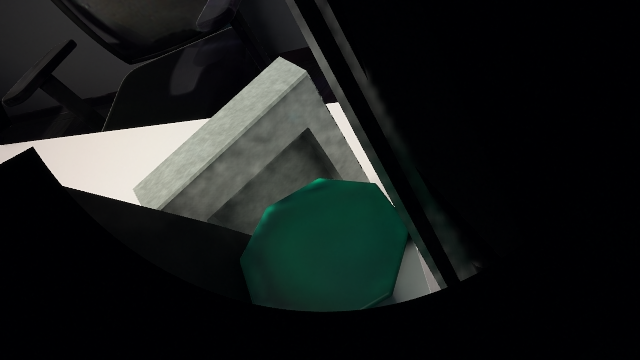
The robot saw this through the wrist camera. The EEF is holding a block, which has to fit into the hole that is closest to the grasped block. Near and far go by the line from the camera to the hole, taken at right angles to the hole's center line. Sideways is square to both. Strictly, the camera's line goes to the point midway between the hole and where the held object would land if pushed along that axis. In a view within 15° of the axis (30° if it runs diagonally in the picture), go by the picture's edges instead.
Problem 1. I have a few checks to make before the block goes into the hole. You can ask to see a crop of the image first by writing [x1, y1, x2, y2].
[90, 30, 380, 320]
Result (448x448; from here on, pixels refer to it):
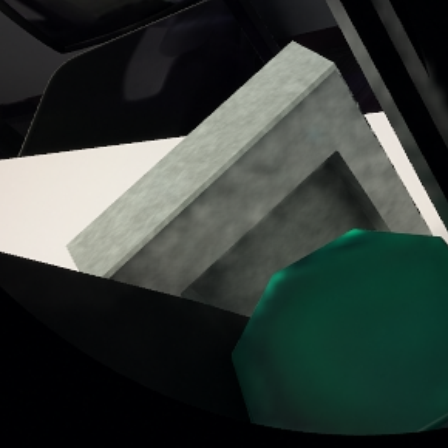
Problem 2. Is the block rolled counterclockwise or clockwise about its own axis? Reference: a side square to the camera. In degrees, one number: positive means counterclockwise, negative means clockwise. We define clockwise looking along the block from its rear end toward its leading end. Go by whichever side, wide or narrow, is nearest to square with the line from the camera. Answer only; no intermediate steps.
4
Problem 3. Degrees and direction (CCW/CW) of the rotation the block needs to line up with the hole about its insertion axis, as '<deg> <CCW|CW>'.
5 CCW
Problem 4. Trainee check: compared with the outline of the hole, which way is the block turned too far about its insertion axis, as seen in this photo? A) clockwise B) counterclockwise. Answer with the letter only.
A
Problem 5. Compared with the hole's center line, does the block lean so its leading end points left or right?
right
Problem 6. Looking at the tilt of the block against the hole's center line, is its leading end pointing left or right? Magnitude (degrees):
14 deg right
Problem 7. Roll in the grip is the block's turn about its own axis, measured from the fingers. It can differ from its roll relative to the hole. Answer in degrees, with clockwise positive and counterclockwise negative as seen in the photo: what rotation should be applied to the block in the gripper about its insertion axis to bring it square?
-6°
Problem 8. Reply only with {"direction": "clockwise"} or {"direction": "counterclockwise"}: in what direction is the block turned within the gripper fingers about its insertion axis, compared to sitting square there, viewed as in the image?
{"direction": "clockwise"}
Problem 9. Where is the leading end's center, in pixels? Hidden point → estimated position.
[353, 311]
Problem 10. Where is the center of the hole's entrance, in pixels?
[311, 275]
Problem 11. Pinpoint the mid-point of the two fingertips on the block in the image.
[358, 296]
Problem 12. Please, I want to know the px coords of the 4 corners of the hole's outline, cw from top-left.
[179, 295], [335, 147], [411, 260], [292, 378]
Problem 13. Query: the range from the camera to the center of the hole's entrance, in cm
12.4 cm
